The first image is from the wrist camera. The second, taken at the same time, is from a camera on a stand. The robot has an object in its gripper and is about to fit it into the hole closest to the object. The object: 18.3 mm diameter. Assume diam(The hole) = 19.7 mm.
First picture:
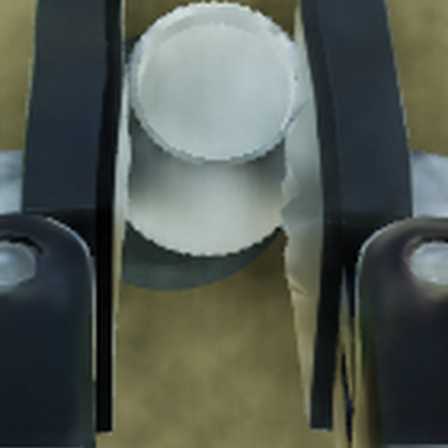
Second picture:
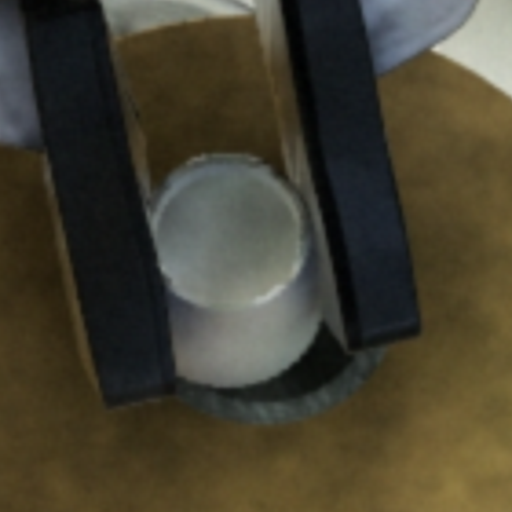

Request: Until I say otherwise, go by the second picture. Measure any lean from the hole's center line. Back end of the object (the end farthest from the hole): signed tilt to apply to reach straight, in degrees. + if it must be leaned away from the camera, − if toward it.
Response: 13°
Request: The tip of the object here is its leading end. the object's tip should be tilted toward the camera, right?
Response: yes
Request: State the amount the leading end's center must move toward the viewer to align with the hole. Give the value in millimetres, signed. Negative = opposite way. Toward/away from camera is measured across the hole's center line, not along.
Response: 0
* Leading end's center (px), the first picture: [206, 162]
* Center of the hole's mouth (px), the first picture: [170, 160]
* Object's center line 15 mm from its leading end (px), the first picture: [212, 103]
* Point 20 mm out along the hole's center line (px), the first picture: [165, 130]
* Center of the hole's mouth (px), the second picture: [262, 312]
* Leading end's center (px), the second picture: [226, 296]
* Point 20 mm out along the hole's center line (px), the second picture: [263, 195]
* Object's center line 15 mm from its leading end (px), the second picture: [227, 240]
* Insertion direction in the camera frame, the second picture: [-0.10, 0.53, 0.84]
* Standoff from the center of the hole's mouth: 3 mm
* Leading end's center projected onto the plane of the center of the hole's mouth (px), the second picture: [226, 314]
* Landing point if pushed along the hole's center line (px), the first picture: [206, 166]
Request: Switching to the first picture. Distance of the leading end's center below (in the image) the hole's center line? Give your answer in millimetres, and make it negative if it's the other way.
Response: 1
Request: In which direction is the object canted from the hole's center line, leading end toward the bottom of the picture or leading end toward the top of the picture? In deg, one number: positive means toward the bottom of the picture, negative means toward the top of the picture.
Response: 12
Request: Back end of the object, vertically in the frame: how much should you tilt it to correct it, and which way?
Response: 12°, down
